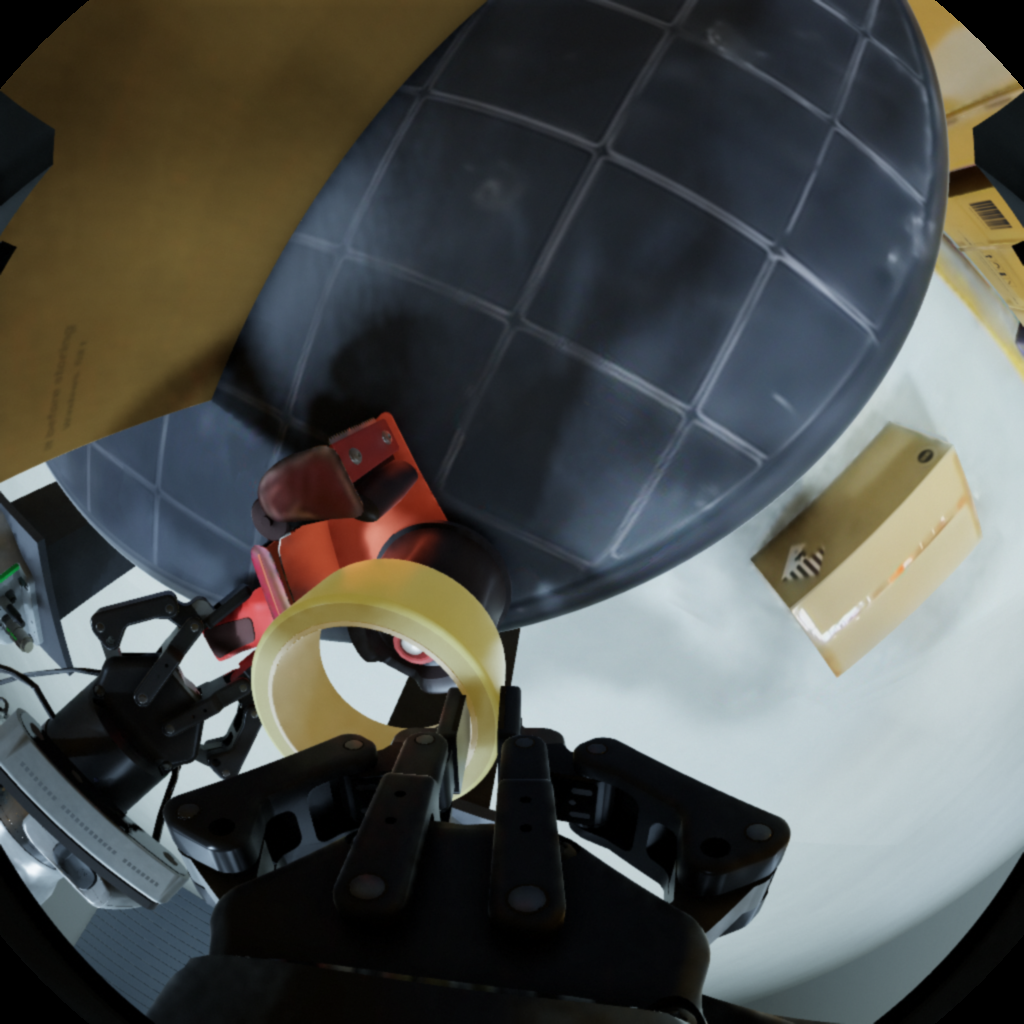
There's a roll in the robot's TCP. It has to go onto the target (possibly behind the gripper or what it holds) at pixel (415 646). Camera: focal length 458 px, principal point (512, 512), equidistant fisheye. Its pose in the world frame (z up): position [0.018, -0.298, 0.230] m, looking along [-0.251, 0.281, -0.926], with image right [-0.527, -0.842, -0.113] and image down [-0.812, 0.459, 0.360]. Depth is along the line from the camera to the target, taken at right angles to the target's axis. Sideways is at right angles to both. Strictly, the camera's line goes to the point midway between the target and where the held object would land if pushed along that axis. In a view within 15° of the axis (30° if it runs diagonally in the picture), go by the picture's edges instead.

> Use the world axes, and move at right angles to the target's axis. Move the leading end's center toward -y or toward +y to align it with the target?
-y

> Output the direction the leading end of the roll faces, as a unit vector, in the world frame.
[-0.12, 0.20, -0.97]

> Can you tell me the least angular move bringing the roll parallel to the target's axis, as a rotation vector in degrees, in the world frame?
[-11, -7, 0]

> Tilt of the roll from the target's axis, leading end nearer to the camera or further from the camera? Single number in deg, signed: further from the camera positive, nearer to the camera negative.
+13.3

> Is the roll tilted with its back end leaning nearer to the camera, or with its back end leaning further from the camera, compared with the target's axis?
Nearer

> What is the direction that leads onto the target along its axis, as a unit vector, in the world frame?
[0.00, 0.00, -1.00]

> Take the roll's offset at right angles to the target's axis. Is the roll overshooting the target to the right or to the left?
left

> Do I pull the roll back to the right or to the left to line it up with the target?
right

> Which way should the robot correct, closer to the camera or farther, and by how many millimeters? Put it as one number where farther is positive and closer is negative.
-2.4 mm

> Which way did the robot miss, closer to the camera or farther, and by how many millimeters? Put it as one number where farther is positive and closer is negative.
+2.4 mm
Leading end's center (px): (397, 661)
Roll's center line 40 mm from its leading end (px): (373, 708)
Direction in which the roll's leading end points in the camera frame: [0.01, -0.16, 0.99]
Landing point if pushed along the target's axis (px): (404, 645)
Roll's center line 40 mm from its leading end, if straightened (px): (366, 723)
